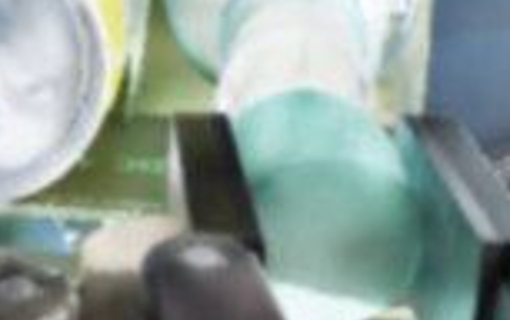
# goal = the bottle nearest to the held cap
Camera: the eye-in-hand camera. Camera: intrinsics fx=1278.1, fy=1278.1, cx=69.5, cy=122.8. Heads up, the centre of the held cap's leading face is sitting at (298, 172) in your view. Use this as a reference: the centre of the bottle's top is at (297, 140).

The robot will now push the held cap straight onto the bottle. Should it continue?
Not yet. Swing the held cap's tail end 8° to the left, pivoting on its leading end. Then slide it straight on.
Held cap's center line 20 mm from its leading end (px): (324, 244)
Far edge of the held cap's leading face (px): (301, 250)
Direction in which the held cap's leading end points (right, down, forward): [0.00, -0.42, 0.91]
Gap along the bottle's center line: 10.6 mm
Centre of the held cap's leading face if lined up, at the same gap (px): (298, 173)
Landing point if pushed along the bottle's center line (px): (296, 139)
